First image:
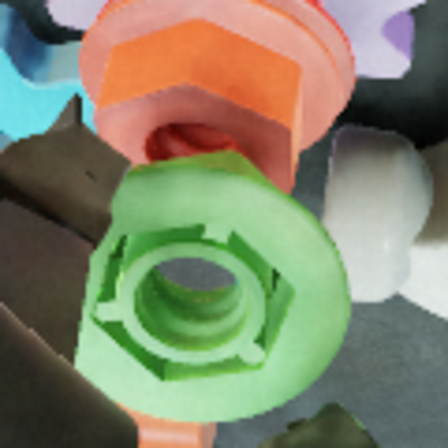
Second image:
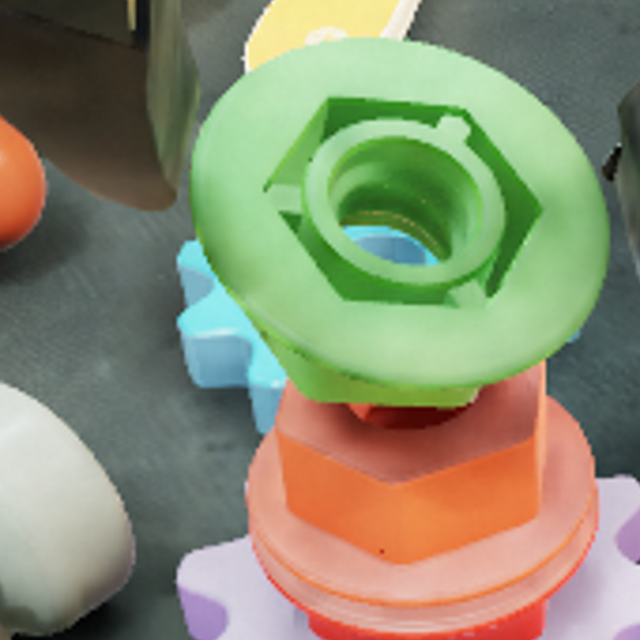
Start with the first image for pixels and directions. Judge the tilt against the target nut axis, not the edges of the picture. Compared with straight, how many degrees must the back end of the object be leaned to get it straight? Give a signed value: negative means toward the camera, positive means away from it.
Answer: +25°
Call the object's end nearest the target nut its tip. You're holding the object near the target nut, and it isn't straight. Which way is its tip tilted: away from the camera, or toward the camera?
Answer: away
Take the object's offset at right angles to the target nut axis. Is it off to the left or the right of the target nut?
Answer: right
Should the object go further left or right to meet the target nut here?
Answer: left
